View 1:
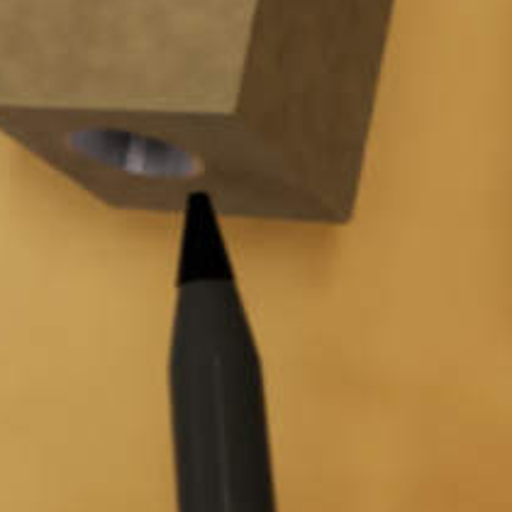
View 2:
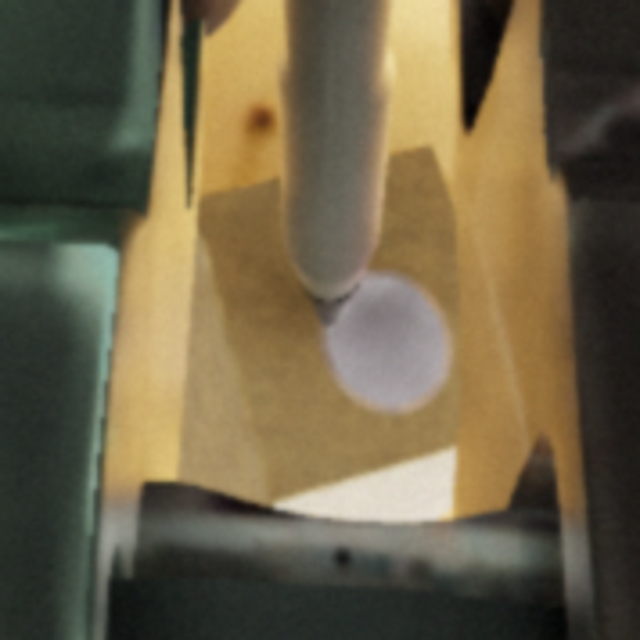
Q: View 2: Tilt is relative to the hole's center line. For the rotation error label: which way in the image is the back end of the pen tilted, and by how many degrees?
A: Left, 16°
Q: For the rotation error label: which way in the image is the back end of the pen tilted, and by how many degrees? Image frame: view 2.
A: Left, 16°
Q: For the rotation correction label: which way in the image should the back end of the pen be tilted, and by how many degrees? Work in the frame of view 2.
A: Right, 16°
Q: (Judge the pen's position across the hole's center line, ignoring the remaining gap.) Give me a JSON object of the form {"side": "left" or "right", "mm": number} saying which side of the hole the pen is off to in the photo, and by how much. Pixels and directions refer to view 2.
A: {"side": "left", "mm": 7.7}
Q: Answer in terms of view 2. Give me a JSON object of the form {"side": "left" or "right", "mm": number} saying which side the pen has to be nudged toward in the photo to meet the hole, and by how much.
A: {"side": "right", "mm": 7.7}
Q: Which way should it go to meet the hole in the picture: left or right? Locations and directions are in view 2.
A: Right
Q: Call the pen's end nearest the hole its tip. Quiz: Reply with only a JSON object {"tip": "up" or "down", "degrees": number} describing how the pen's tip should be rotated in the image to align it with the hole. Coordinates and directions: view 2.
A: {"tip": "up", "degrees": 5}
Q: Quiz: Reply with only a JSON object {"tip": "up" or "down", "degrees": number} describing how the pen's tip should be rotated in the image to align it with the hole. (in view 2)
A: {"tip": "up", "degrees": 5}
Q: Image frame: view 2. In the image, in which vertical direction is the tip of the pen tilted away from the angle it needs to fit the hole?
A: Down
